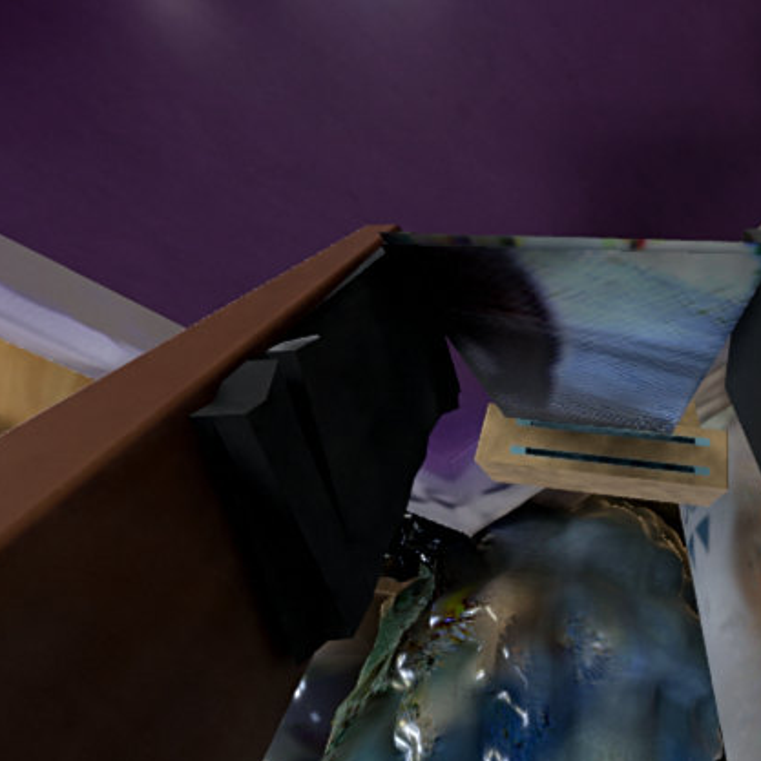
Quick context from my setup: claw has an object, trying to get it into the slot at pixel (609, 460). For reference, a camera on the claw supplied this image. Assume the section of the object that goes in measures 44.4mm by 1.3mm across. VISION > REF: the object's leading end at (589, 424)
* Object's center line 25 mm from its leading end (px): (587, 400)
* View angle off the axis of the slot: 13°
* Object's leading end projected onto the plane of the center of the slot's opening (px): (589, 428)
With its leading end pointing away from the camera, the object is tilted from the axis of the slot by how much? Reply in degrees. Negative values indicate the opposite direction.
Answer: 6
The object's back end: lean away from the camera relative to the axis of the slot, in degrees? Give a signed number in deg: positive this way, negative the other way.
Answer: -6
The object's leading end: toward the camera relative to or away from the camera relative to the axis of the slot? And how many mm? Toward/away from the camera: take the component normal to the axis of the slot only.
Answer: 8.7 mm away
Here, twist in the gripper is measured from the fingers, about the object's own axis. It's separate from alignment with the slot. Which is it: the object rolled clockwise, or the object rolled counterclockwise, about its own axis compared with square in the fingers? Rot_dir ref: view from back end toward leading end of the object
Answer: Clockwise
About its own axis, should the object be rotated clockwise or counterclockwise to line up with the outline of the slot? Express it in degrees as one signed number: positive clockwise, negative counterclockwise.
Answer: 2
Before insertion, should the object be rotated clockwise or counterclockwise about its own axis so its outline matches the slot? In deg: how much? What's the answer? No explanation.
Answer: 2° clockwise
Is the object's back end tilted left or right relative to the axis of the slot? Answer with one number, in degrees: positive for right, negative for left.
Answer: 0
